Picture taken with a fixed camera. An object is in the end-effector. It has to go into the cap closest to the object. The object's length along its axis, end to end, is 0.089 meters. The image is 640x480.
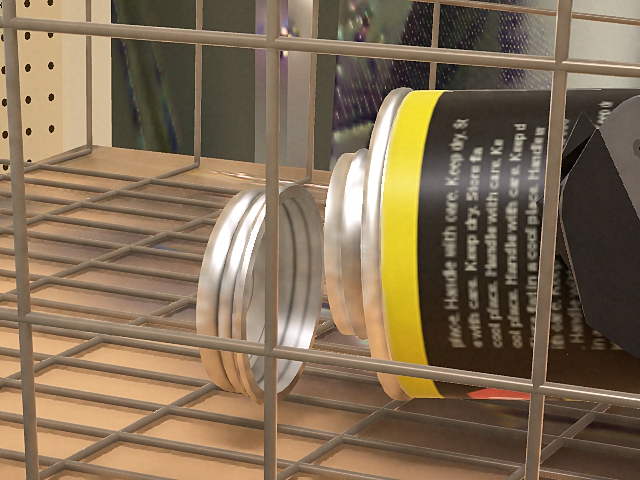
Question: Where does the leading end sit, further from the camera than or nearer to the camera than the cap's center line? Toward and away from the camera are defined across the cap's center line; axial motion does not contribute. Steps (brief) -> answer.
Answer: Leading end at (346, 243), cap at (285, 295)
Gap along the axis ≈ 9.7 mm
Pushed straight in, it lands at (305, 238)
Its miss has a component of 12.7 px further from the camera
Scale that way ≈ 1.62 px/mm
Offset = 12.7 / 1.62 = 7.8 mm
=> Further
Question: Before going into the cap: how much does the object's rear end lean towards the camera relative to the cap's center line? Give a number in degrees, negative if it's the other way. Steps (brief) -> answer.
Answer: If it were straight, the object would be seen about 70° from end-on
It's seen about 76° from end-on
Its rear end leans 76 - 70 = 6° further from the camera, so its leading end points nearer to the camera
=> -6
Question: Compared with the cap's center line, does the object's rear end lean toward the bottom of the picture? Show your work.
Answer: Leading end at (346, 243)
30 mm back along its center line: (481, 244)
If it were straight, that would be at (476, 260)
The difference has a component of 17.1 px toward the top of the picture
At about 4.63 px/mm, that's 17.1 / 4.63 = 3.7 mm
Its rear end leans asin(3.7 / 30) = 7° that way, so its leading end points toward the bottom of the picture
=> No
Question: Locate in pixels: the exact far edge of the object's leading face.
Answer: (368, 248)
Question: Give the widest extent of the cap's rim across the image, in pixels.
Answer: 200 px
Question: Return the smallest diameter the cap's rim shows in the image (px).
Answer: 71 px
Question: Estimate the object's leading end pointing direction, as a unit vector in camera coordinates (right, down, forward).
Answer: [-0.97, 0.00, 0.26]
